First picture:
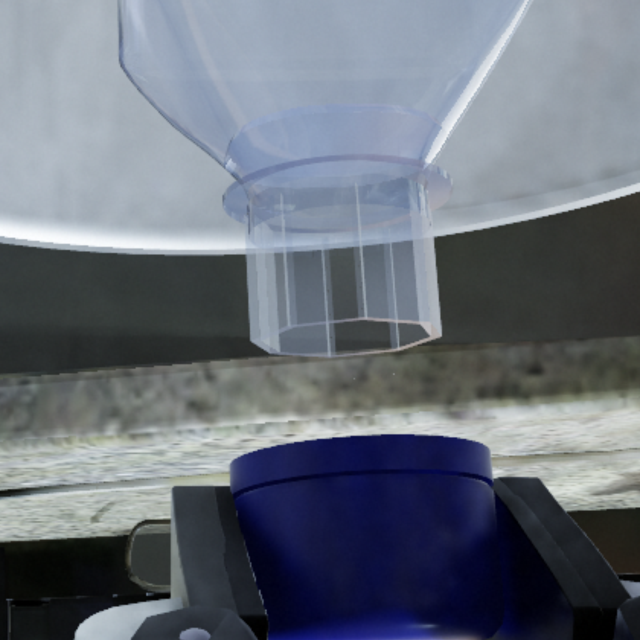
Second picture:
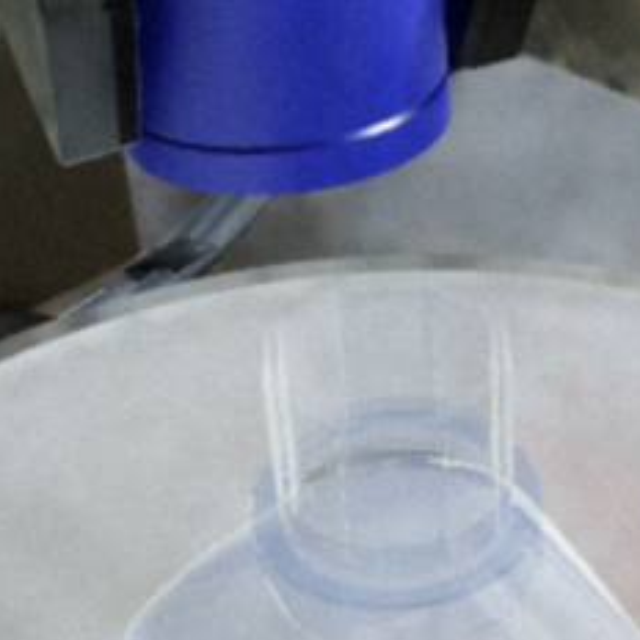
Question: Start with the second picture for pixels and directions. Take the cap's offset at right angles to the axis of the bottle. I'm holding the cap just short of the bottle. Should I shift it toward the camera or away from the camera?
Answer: I should shift it toward the camera.

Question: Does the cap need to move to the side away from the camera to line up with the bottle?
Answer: No

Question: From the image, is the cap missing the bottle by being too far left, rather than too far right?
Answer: Yes

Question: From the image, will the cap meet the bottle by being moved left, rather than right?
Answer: No

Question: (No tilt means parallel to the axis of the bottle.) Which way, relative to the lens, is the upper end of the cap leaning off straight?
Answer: Away from the lens
